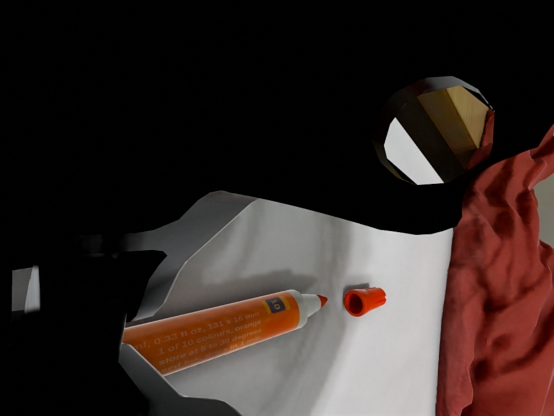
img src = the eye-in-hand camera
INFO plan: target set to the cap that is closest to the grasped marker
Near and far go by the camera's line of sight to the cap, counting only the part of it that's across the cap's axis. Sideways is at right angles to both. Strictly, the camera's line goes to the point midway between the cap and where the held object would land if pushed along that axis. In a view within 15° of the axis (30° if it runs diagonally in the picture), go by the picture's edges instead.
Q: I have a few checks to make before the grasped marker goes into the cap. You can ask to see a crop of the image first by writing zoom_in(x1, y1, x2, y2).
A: zoom_in(270, 240, 390, 360)
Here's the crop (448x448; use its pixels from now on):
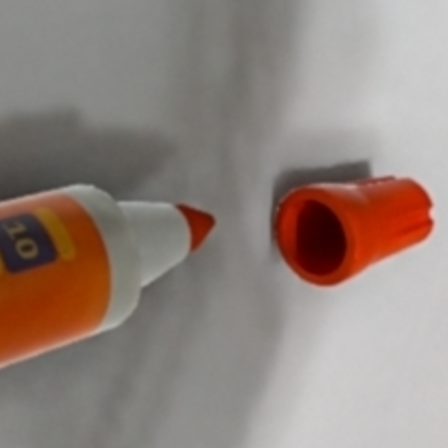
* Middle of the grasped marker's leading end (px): (213, 219)
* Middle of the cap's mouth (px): (313, 237)
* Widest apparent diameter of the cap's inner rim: 79 px
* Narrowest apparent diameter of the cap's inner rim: 59 px
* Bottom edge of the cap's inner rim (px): (326, 275)
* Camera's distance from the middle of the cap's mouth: 17.2 cm
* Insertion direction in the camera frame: [0.75, 0.06, 0.66]
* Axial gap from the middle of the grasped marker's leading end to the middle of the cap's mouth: 28 mm
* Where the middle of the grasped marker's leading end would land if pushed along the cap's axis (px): (328, 190)

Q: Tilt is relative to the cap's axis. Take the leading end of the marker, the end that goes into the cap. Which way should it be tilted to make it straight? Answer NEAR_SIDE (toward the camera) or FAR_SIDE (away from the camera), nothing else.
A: FAR_SIDE

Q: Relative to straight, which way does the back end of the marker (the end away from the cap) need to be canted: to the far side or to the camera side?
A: Camera side

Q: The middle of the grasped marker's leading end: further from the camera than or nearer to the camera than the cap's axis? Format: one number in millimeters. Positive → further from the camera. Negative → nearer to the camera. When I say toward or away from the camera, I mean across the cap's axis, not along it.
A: -5

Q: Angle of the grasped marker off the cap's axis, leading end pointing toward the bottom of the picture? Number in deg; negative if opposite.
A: -1
